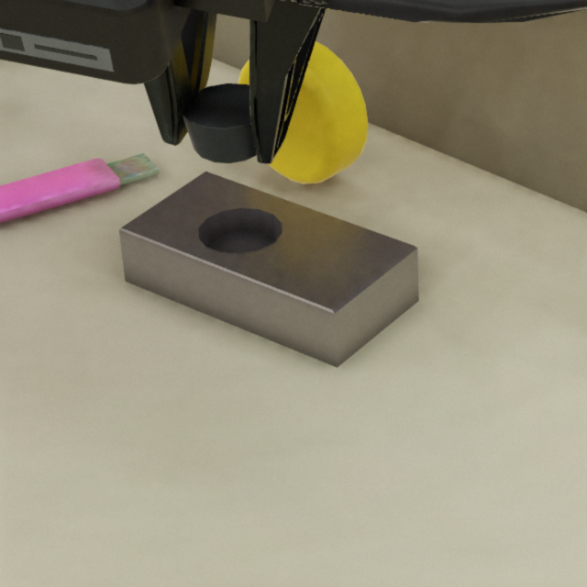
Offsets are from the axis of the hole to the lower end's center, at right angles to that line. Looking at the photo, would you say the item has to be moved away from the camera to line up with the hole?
No
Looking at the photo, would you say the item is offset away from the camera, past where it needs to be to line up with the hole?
Yes
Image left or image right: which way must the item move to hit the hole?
Image right
